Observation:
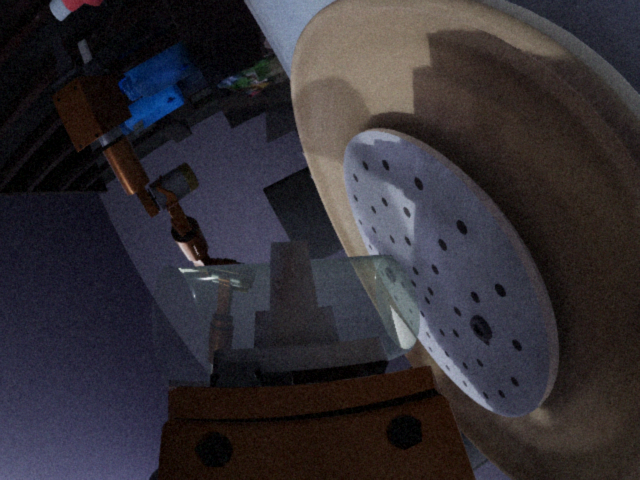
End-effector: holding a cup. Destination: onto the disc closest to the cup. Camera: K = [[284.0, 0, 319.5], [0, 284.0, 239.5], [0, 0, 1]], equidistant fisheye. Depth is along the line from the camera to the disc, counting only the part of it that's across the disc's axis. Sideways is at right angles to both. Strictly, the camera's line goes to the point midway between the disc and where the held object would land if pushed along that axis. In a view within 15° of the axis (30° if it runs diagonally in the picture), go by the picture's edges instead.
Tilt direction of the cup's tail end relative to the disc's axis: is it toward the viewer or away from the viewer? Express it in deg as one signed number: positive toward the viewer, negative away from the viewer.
14
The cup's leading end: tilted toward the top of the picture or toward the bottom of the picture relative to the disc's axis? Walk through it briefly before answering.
Leading end at (395,303)
50 mm back along its center line: (305,323)
If it were straight, that would be at (315,349)
The difference has a component of 25.8 px toward the top of the picture
At about 1.89 px/mm, that's 25.8 / 1.89 = 13.7 mm
Its tail end leans asin(13.7 / 50) = 16° that way, so its leading end points toward the bottom of the picture
Answer: Down
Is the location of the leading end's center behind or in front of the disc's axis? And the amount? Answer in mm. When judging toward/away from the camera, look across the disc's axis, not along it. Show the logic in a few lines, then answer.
Leading end at (395,303), disc at (422,288)
Gap along the axis ≈ 14.9 mm
Pushed straight on, it lands at (417,289)
Its miss has a component of 5.1 px away from the viewer
Scale that way ≈ 0.54 px/mm
Offset = 5.1 / 0.54 = 9.4 mm
Answer: Behind, 9.4 mm
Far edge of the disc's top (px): (395,304)
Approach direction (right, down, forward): [0.88, -0.48, 0.08]
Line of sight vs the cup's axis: 66°
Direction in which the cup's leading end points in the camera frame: [0.97, -0.15, 0.21]
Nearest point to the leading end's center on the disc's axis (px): (398,302)
